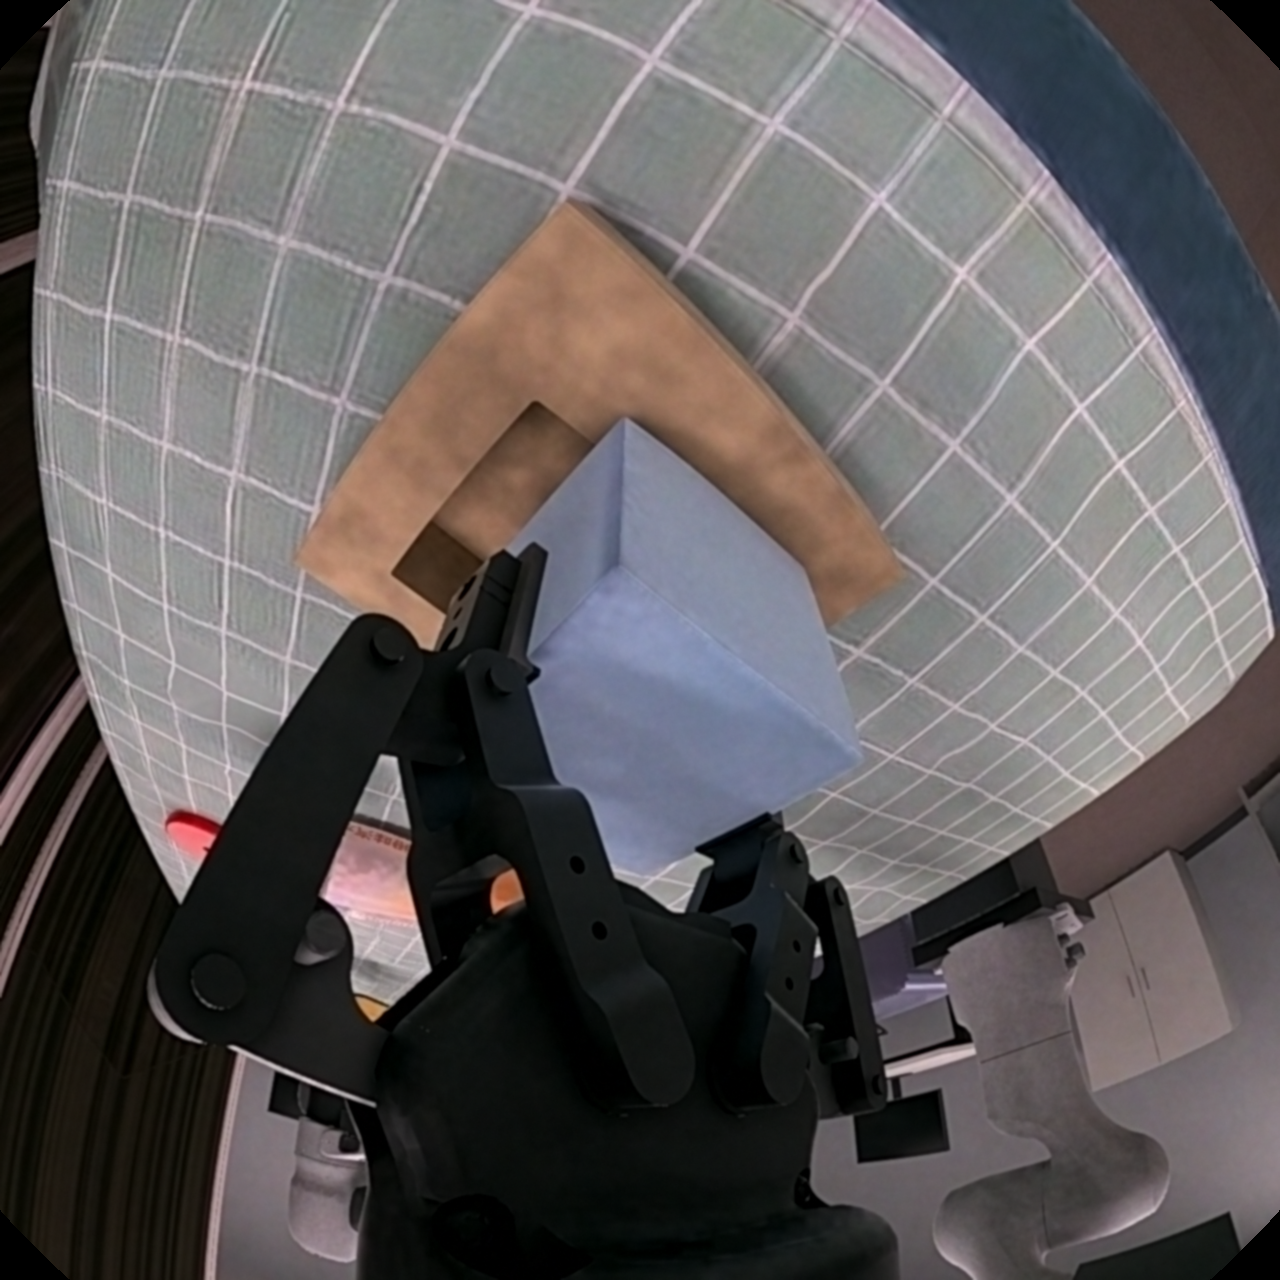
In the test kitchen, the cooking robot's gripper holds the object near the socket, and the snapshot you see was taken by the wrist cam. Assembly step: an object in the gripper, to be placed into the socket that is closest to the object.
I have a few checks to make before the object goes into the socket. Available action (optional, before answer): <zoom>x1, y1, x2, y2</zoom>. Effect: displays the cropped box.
<zoom>340, 180, 1120, 960</zoom>
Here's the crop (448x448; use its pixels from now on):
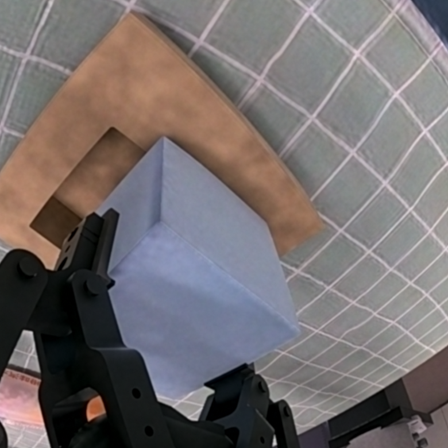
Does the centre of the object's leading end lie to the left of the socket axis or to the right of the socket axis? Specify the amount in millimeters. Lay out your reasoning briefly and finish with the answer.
Leading end at (168, 228), socket at (121, 226)
Gap along the axis ≈ 1.1 mm
Pushed straight in, it lands at (168, 226)
Its miss has a component of 47.7 px right
Scale that way ≈ 1.99 px/mm
Offset = 47.7 / 1.99 = 24.0 mm
=> 24.0 mm right
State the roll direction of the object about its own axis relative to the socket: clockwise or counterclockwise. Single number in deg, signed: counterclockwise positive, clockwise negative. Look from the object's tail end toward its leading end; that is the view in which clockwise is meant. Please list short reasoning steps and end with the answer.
Across its leading end, its midline runs from (113, 188) to (216, 262)
Matched to the socket, that would run from (116, 185) to (213, 264)
So it's rolled about 3° counterclockwise
=> 3
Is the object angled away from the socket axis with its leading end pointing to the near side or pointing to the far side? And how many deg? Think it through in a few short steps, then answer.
Leading end at (168, 228)
50 mm back along its center line: (169, 302)
If it were straight, that would be at (167, 304)
The difference has a component of 1.7 px to the near side
At about 1.71 px/mm, that's 1.7 / 1.71 = 1.0 mm
Its tail end leans asin(1.0 / 50) = 1° that way, so its leading end points to the far side
=> 1° to the far side
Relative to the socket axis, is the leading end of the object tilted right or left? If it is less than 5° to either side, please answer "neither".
neither
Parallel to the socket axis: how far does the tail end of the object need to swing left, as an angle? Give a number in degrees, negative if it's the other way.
1
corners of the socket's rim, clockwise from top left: (114, 123), (227, 225), (128, 297), (24, 228)
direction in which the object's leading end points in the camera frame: [-0.01, -0.66, 0.75]
